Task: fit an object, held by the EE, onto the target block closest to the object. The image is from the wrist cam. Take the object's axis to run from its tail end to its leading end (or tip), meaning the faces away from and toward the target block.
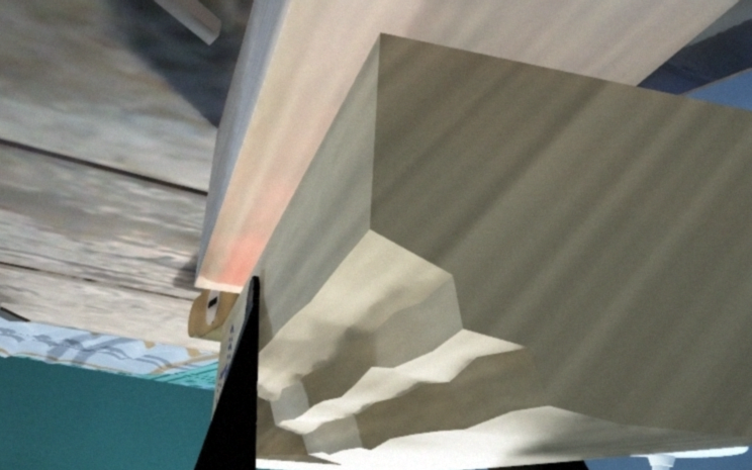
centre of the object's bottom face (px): (382, 263)
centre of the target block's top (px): (357, 201)
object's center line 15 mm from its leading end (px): (374, 381)
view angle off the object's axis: 73°
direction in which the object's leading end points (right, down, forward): [0.06, -0.95, 0.32]
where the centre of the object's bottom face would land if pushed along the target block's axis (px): (385, 216)

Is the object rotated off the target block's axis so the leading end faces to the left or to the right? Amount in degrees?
0°

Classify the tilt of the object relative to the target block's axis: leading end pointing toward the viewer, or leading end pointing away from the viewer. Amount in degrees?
0°

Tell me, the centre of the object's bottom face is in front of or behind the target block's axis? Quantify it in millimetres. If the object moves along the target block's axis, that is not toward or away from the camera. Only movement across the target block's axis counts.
behind, 5 mm

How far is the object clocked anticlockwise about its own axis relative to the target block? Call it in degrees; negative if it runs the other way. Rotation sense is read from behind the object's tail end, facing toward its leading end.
0

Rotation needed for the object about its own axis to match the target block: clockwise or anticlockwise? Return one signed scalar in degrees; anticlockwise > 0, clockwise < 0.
0
